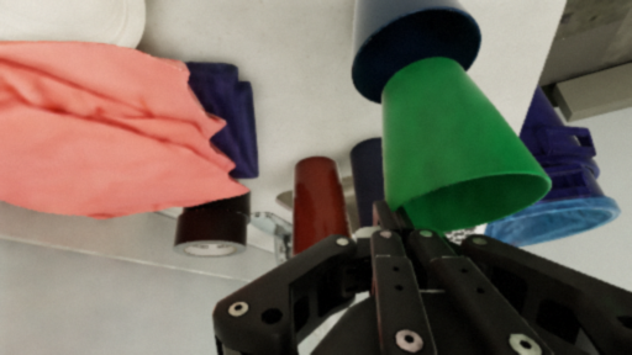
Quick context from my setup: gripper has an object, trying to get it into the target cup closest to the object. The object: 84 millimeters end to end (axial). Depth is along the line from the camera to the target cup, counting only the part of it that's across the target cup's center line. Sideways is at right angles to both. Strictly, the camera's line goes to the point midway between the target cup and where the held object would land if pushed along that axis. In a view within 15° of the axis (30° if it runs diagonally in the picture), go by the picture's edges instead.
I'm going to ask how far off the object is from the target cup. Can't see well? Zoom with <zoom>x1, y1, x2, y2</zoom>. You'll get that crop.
<zoom>290, 0, 580, 290</zoom>
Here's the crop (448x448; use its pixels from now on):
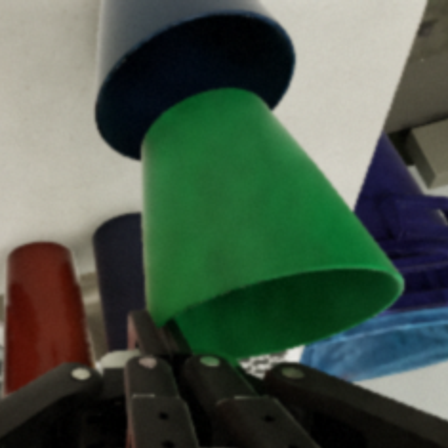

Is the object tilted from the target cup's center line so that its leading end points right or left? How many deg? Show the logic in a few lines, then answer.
Leading end at (202, 138)
50 mm back along its center line: (237, 239)
If it were straight, that would be at (233, 241)
The difference has a component of 5.2 px right
At about 2.94 px/mm, that's 5.2 / 2.94 = 1.8 mm
Its rear end leans asin(1.8 / 50) = 2° that way, so its leading end points left
So: Left, 2°

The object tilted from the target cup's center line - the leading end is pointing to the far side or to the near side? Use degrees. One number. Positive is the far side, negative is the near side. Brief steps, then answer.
If it were straight, the object would be seen about 52° from end-on
It's seen about 51° from end-on
Its rear end leans 52 - 51 = 1° to the near side, so its leading end points to the far side
So: 1

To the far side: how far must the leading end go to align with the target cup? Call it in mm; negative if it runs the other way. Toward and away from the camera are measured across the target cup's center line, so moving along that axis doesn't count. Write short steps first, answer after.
Leading end at (202, 138), target cup at (190, 100)
Gap along the axis ≈ 14.3 mm
Pushed straight in, it lands at (194, 112)
Its miss has a component of 12.6 px to the far side
Scale that way ≈ 1.62 px/mm
Offset = 12.6 / 1.62 = 7.8 mm
So: -7.8
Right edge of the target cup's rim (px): (291, 60)
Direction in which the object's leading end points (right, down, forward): [-0.10, -0.88, 0.47]
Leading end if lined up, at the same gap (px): (198, 126)
